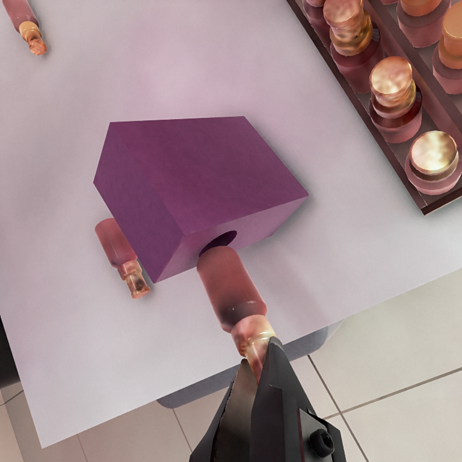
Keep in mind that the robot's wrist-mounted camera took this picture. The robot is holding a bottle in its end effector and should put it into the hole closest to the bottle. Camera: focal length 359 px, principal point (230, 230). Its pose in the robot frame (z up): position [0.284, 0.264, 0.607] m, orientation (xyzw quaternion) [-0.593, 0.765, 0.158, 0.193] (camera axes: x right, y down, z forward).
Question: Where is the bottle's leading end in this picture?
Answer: (215, 259)
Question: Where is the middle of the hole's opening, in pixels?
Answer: (218, 244)
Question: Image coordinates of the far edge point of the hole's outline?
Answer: (221, 249)
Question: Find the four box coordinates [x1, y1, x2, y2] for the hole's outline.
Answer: [198, 230, 237, 258]
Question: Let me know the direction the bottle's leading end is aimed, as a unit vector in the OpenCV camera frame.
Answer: [-0.36, -0.63, 0.68]
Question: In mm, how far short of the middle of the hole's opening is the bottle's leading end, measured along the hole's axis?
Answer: 5.1 mm
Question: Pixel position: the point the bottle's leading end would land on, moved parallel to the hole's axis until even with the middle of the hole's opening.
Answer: (209, 250)
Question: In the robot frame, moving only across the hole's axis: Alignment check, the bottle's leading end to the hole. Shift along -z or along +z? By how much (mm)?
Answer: 2.2 mm -z
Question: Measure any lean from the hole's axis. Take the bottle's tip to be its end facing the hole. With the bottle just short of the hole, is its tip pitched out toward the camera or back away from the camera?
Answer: Back away from the camera
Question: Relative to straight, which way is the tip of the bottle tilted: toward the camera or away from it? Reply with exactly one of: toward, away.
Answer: away
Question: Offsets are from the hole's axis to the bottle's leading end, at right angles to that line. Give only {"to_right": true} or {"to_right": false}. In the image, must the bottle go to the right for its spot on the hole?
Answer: {"to_right": true}
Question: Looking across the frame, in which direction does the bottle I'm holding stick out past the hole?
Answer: To the left.
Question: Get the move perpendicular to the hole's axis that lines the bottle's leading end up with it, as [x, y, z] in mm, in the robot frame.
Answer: [1.7, -3.7, -2.2]
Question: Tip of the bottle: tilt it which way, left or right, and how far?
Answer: 6° to the left
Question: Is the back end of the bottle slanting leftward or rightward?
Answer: It slants leftward.
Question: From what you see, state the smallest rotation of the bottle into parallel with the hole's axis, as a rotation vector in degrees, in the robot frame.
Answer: [11, -23, -6]
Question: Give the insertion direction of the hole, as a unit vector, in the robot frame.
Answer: [0.91, 0.42, 0.00]
